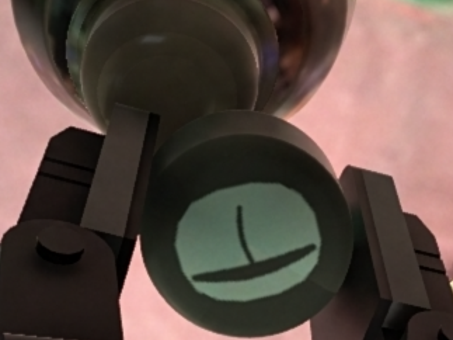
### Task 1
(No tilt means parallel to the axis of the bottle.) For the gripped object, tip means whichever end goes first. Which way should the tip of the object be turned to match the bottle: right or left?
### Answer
Right

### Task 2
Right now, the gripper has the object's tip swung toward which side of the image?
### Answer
Left

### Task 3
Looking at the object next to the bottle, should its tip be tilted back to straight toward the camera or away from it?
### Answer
Its tip should be tilted back toward the camera.

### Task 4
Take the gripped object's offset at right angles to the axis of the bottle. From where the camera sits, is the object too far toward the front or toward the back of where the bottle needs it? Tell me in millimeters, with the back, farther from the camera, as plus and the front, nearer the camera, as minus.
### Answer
+13 mm

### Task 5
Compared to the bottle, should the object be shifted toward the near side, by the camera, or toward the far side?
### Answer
Toward the near side, 13 mm.

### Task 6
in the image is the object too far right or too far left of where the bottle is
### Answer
too far right
